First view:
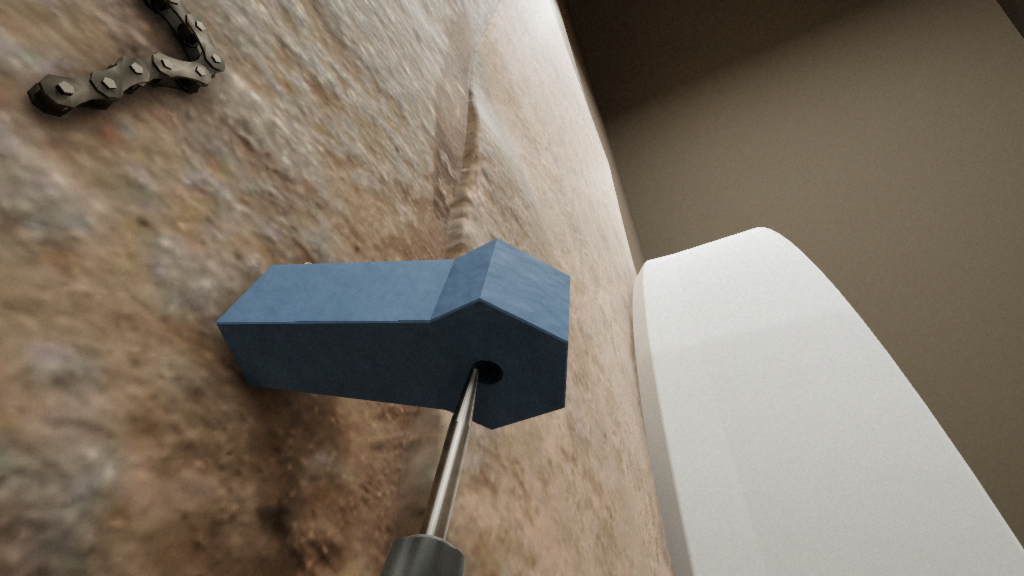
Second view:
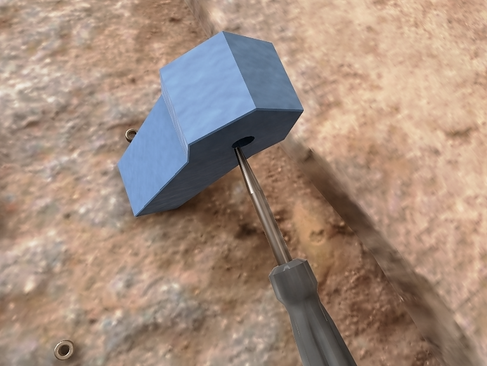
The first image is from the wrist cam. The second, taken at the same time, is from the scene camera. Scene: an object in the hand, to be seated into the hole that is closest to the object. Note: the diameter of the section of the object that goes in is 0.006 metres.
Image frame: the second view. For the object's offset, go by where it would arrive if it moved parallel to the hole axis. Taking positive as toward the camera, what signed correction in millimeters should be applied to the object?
+1.4 mm
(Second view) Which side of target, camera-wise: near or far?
Far.
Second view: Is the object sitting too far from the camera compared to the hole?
Yes
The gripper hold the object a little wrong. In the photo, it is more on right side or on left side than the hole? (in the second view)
Left side
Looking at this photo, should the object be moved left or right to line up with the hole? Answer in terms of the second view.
It should be moved right.
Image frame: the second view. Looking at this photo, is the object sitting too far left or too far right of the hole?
It's sitting too far left.
